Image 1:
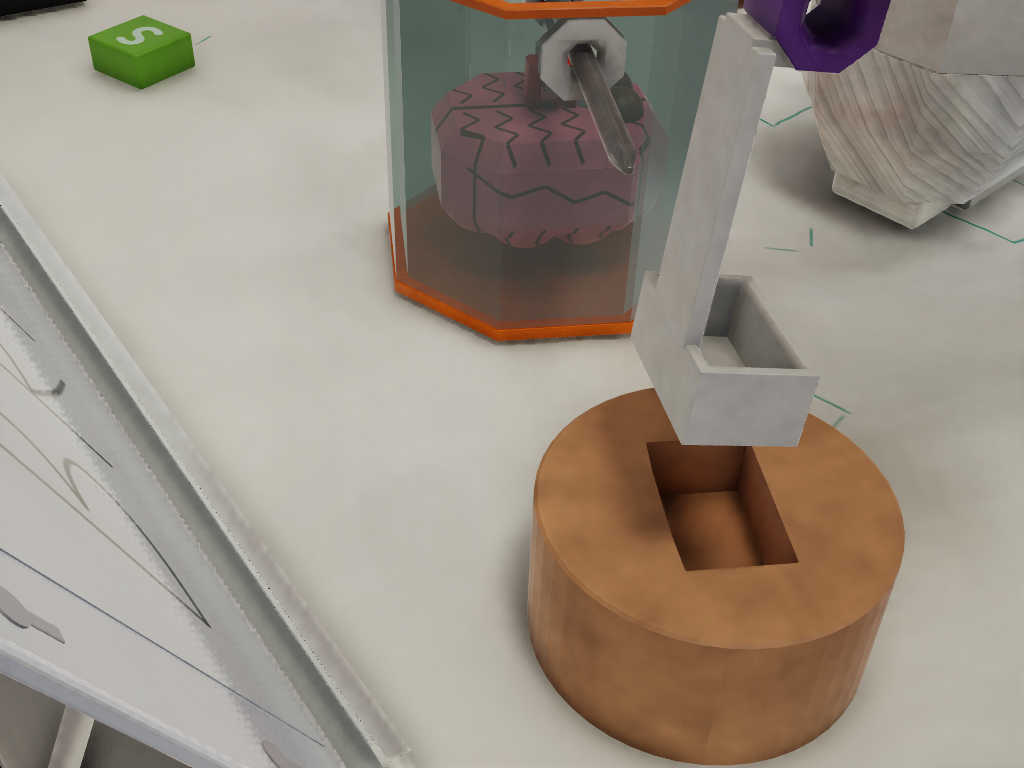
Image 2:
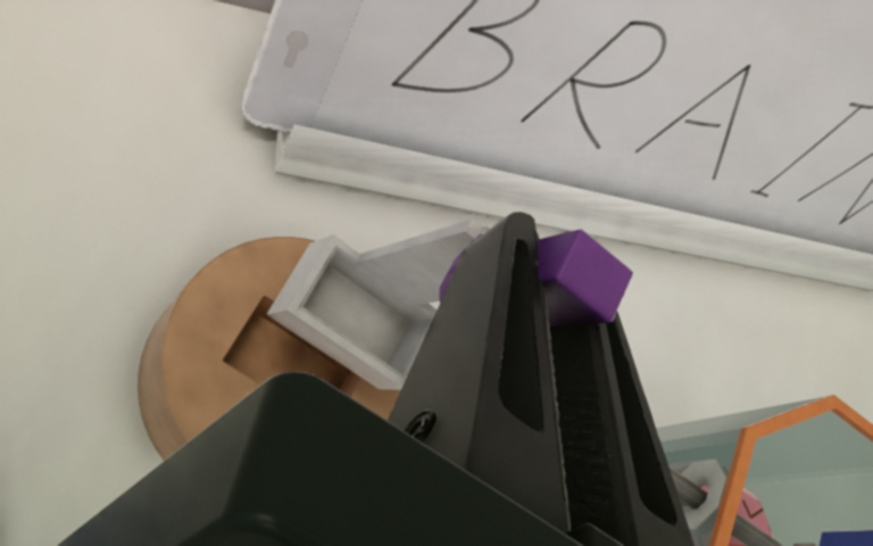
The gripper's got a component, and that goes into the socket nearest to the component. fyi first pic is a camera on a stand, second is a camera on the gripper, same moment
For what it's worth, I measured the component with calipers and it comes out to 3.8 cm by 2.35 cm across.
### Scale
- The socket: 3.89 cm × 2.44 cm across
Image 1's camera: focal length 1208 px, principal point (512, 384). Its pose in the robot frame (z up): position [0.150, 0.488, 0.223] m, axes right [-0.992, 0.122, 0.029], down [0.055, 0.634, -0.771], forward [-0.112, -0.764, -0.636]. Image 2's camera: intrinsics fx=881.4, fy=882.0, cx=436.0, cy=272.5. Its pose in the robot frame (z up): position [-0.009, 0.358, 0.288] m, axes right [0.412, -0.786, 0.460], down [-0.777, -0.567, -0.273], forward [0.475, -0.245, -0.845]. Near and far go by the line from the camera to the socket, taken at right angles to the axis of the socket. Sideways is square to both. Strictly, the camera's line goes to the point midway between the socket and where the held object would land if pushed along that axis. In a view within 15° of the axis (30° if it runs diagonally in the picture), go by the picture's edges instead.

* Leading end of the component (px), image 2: (345, 317)

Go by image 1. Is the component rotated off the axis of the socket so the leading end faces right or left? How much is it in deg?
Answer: Left, 5°
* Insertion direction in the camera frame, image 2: [-0.46, 0.27, 0.84]
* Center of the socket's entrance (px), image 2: (298, 362)
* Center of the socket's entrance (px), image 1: (717, 499)
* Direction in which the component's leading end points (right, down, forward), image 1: [-0.14, 0.84, 0.53]
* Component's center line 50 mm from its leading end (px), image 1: (774, 152)

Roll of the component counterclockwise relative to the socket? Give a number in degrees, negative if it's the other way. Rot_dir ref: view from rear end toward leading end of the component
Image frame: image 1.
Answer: 2

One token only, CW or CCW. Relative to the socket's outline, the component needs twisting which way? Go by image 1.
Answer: CW
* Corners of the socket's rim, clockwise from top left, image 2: (264, 293), (369, 363), (332, 431), (221, 360)
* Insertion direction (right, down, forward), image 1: [-0.03, 0.77, 0.64]
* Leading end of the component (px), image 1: (709, 389)
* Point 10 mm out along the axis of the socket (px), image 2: (309, 355)
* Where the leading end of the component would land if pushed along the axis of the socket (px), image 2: (305, 341)

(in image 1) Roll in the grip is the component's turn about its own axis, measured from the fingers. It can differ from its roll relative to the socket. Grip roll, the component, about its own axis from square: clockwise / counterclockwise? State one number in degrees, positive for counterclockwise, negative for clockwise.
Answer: -1

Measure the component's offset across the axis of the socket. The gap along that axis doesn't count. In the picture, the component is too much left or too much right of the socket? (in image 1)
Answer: Too much left

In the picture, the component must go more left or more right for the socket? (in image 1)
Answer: More right
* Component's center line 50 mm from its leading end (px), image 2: (434, 302)
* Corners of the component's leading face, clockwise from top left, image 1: (629, 337), (733, 341), (797, 447), (680, 445)

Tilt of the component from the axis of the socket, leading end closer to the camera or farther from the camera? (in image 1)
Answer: Closer

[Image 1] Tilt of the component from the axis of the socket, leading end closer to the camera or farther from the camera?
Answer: Closer
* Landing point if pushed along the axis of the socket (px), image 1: (689, 506)

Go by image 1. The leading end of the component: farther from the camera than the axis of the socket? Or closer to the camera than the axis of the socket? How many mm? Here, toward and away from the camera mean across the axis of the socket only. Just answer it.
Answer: Closer, 4 mm

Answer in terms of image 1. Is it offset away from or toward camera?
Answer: Toward
